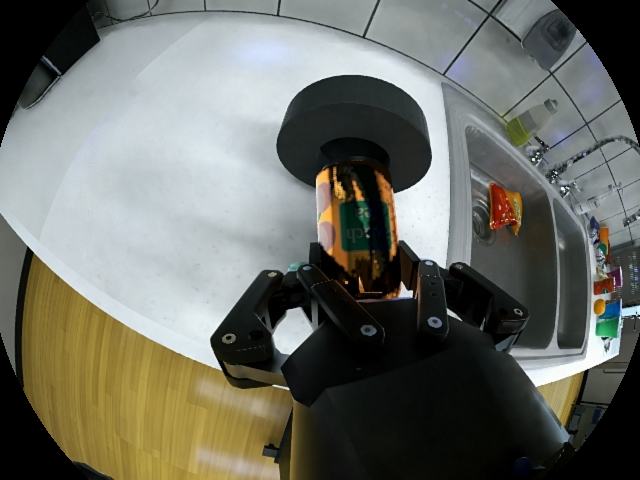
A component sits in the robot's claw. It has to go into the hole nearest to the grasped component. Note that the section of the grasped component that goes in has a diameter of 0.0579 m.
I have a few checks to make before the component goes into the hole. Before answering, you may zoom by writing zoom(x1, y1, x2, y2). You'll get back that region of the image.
zoom(290, 60, 560, 330)
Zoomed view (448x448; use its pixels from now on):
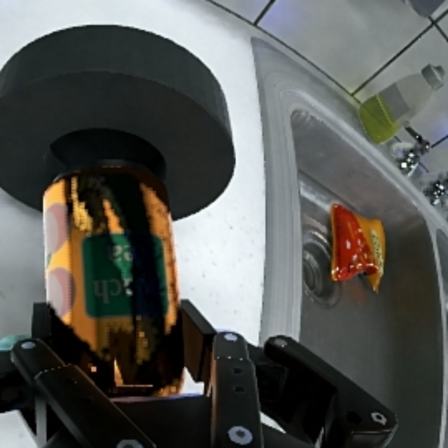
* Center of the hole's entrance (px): [104, 169]
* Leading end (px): [104, 183]
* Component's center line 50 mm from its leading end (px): [112, 287]
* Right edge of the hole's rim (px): [165, 176]
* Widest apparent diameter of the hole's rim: 123 px
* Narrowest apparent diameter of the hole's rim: 72 px
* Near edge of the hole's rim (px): [108, 128]
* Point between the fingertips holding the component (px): [110, 316]
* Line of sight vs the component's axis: 64°
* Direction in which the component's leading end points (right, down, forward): [-0.04, -0.99, 0.16]
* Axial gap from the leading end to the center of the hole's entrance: 6.4 mm
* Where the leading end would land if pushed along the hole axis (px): [105, 172]

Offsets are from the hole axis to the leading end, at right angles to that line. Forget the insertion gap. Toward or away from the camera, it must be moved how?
Toward the camera

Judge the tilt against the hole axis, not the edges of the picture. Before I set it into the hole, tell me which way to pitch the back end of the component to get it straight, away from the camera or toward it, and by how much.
Toward the camera by 8°

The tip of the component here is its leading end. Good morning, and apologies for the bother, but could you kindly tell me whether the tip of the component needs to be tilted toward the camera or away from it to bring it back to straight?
Away
